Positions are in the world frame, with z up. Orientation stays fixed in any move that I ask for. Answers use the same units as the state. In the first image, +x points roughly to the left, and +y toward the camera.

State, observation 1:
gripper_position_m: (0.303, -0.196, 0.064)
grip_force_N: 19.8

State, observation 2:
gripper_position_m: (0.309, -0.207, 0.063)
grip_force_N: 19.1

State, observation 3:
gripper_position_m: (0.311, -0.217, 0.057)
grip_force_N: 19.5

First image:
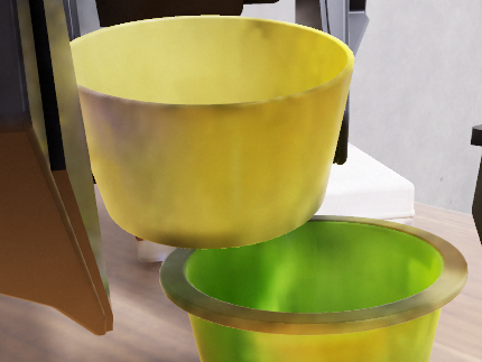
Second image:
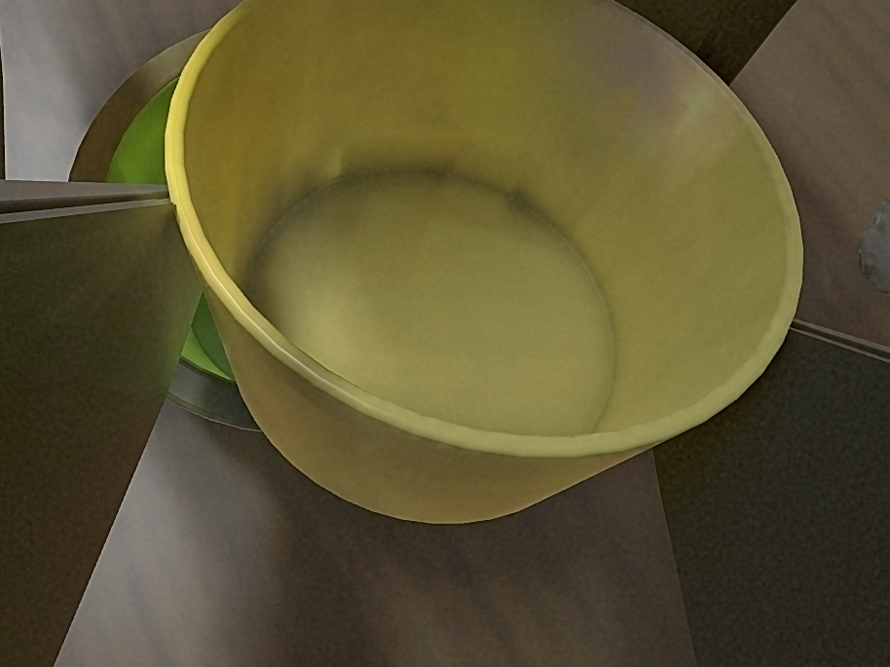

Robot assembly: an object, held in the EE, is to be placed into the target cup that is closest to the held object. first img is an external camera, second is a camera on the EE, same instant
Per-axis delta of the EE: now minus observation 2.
(0.002, -0.010, -0.006)
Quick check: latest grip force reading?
19.5 N
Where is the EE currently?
(0.311, -0.217, 0.057)
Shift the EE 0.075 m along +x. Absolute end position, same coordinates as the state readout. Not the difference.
(0.386, -0.217, 0.057)
